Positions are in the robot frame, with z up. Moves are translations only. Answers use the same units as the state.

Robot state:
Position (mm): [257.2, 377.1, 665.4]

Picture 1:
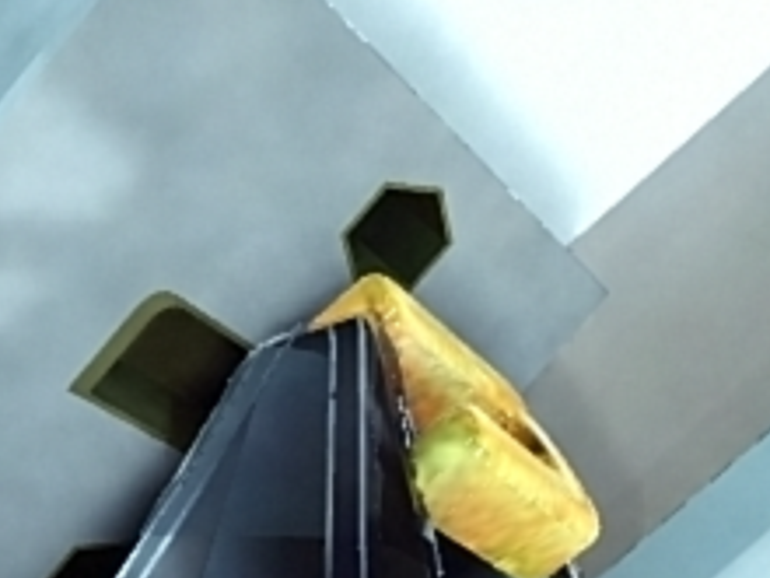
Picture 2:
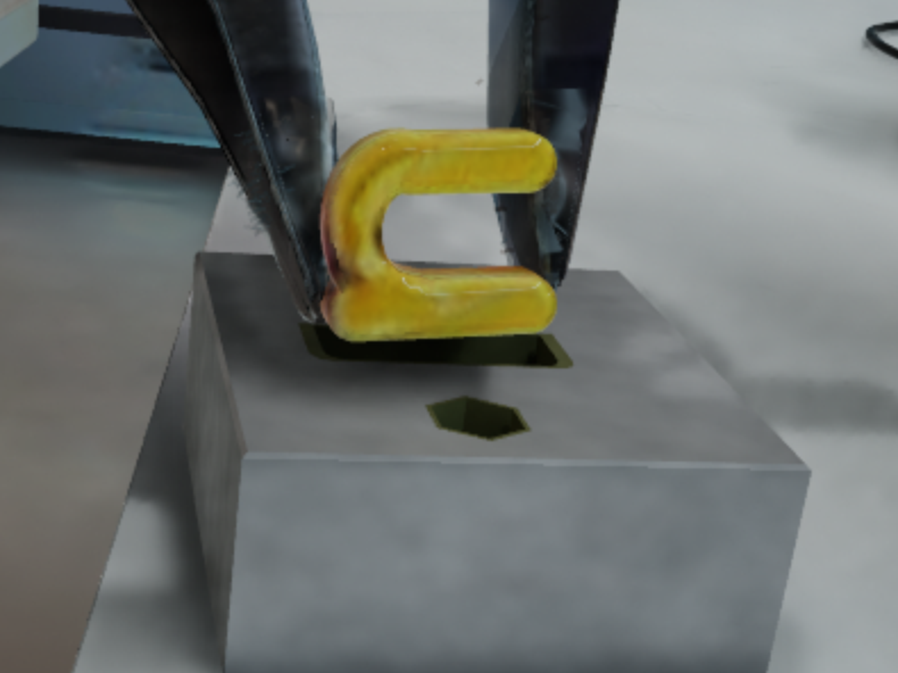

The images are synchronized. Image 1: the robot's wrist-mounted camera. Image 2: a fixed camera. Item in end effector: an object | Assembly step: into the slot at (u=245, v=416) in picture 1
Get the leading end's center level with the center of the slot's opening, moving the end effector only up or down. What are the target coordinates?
[257.2, 377.1, 658.7]
